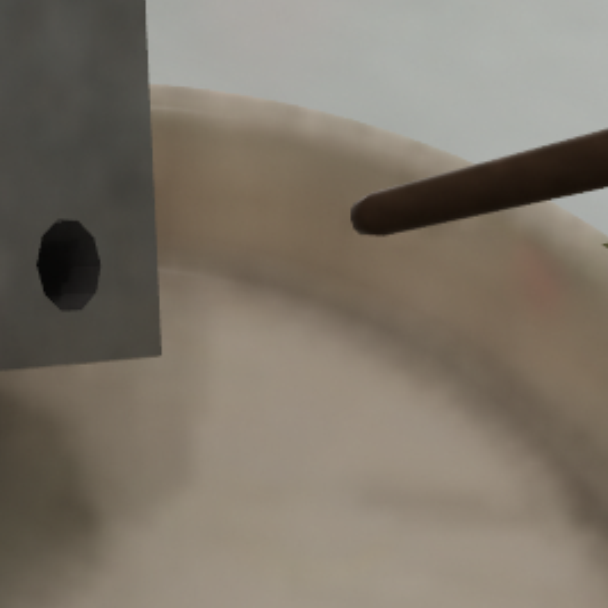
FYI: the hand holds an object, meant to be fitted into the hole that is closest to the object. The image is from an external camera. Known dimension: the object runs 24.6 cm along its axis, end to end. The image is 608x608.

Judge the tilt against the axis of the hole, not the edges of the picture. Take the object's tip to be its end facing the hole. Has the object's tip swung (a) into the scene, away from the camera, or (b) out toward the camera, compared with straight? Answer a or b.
a
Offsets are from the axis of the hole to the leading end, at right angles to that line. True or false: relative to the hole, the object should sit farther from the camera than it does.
False
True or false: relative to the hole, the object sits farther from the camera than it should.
True
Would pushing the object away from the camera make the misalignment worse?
Yes
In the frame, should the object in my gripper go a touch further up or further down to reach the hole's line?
down
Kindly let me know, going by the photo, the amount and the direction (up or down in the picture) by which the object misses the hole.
Up, 1.9 mm
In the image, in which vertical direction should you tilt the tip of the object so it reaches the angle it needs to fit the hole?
Up
